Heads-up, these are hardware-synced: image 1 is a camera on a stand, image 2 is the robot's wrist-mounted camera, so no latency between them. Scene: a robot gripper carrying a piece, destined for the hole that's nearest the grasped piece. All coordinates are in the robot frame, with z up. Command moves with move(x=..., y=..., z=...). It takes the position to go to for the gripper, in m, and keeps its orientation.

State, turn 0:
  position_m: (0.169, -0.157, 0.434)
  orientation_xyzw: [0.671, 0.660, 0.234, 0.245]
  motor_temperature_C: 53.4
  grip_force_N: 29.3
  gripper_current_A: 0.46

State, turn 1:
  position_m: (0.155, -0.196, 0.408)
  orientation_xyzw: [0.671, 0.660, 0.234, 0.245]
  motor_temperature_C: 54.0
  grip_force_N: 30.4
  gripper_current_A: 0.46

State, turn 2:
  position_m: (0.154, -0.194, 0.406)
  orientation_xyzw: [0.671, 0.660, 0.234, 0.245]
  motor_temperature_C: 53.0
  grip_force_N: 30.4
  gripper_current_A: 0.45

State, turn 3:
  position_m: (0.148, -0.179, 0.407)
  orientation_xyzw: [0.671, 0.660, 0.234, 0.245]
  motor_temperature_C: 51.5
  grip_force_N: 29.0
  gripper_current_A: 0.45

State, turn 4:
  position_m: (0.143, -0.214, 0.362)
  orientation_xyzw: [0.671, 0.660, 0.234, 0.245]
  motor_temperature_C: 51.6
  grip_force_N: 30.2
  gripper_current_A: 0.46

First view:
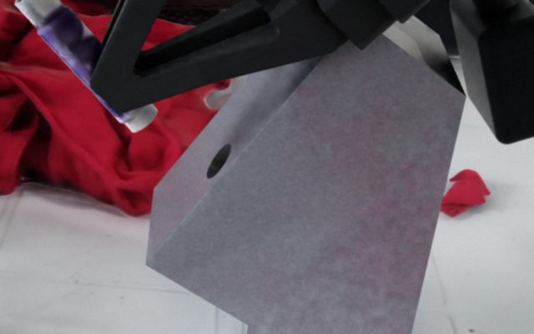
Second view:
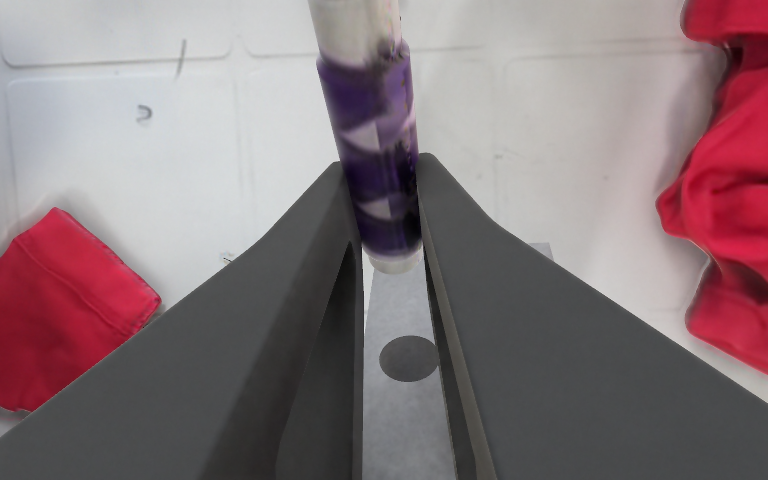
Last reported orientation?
[0.671, 0.660, 0.234, 0.245]
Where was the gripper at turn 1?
(0.155, -0.196, 0.408)
